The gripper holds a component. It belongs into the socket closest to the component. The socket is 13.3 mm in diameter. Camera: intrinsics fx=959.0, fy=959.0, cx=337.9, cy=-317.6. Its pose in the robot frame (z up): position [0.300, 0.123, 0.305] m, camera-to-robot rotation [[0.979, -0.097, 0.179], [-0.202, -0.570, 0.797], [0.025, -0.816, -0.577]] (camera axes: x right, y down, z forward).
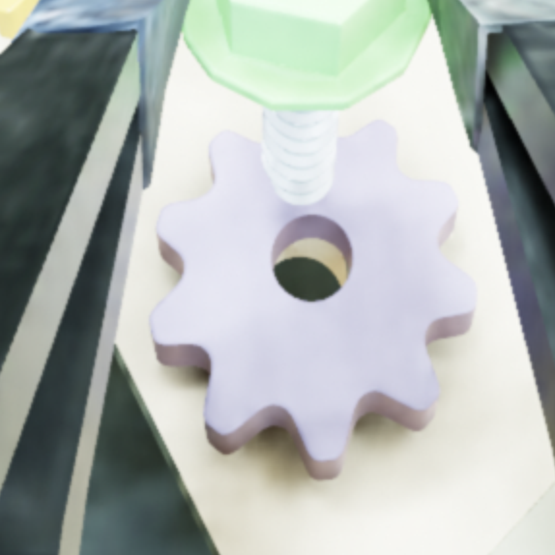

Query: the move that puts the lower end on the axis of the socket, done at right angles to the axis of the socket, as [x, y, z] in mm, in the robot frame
[0.2, -9.2, 0.0]
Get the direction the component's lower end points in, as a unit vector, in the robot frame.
[-0.02, 0.01, -1.00]
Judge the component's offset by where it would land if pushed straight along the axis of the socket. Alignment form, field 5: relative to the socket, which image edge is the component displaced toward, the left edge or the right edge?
Left edge
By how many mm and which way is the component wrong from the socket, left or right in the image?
2 mm left
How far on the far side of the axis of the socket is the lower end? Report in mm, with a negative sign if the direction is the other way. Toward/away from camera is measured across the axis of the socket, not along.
9
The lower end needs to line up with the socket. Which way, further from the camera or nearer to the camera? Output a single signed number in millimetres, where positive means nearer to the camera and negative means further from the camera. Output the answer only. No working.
9
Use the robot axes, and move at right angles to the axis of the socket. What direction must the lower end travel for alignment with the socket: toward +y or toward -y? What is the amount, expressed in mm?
9 mm -y
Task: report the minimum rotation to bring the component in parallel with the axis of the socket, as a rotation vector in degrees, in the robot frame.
[-1, -1, 0]
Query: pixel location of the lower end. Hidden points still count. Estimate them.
(301, 172)
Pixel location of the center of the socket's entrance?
(311, 256)
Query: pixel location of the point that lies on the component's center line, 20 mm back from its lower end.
(304, 105)
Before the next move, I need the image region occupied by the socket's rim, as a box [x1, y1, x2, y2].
[271, 214, 352, 301]
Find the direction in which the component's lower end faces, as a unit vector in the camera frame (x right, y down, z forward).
[-0.05, 0.81, 0.58]
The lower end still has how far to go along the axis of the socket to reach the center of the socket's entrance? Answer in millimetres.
9 mm
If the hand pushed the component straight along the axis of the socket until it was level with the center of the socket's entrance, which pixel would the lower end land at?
(301, 200)
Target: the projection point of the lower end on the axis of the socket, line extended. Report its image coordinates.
(312, 229)
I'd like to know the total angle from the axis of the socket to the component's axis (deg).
1
